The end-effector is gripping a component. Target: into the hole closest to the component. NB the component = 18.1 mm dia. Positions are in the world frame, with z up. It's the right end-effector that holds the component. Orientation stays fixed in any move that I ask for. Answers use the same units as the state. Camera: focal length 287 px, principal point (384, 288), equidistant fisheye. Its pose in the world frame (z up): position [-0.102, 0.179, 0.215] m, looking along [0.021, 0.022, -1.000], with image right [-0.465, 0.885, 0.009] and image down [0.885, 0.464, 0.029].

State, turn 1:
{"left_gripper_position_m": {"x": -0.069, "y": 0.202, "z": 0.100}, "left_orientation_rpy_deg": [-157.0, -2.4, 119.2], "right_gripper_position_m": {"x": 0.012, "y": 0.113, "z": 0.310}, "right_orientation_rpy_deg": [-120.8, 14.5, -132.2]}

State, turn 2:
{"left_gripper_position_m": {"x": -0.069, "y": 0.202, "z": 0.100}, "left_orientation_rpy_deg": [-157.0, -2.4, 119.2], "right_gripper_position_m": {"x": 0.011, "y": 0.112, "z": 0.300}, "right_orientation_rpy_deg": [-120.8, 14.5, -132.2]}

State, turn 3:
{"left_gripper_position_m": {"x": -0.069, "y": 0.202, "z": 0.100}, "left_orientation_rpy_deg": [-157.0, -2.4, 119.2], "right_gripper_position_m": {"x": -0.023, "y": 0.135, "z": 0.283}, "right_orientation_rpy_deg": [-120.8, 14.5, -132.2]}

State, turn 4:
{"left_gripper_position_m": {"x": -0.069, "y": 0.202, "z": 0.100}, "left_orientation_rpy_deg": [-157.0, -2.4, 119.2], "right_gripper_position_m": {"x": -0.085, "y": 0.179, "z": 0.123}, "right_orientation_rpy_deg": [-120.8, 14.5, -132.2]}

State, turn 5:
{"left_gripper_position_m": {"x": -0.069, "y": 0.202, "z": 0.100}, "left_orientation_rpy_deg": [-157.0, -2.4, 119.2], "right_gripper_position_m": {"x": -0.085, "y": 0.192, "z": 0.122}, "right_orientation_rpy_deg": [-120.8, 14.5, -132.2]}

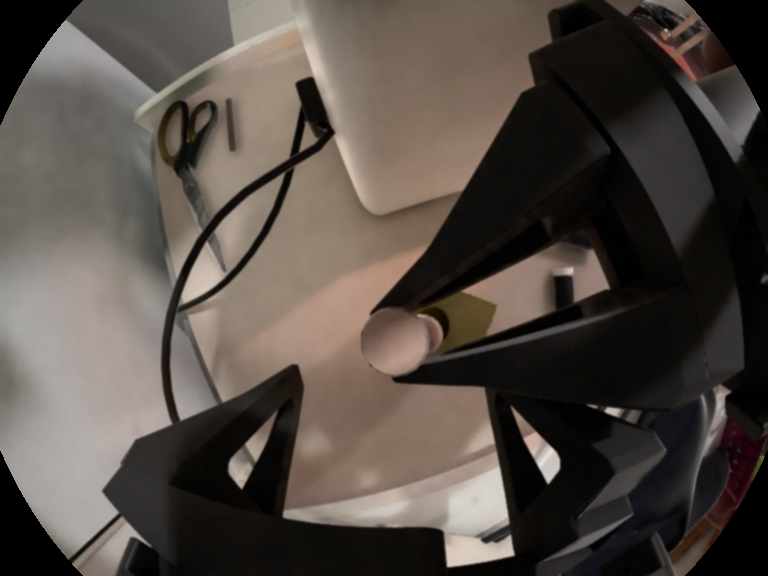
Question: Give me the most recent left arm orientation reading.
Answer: [-157.0, -2.4, 119.2]
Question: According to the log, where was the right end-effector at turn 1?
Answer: {"x": 0.012, "y": 0.113, "z": 0.310}
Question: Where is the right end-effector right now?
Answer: {"x": -0.085, "y": 0.192, "z": 0.122}
